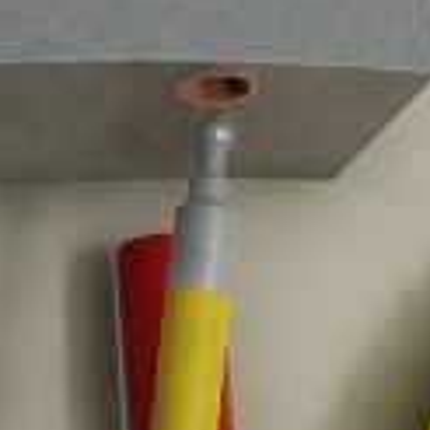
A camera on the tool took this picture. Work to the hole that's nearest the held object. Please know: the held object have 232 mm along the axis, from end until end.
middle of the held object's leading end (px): (218, 109)
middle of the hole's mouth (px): (217, 89)
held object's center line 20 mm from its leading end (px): (204, 230)
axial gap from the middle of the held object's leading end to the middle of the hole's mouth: 3.5 mm
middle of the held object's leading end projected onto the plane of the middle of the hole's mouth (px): (216, 88)
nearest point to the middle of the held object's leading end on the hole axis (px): (218, 109)
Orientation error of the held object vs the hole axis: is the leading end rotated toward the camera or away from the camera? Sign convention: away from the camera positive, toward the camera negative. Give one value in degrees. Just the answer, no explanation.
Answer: 4
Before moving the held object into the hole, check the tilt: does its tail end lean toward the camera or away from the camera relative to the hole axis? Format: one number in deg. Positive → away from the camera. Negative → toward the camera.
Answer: -4
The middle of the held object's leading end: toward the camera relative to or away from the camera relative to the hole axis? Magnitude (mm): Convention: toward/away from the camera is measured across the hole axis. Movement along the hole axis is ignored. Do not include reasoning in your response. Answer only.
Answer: 0.3 mm toward
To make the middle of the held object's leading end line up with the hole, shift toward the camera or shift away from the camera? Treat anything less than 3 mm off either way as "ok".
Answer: ok
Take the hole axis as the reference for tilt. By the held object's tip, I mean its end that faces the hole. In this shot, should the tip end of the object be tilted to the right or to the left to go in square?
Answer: It should be tilted to the left.
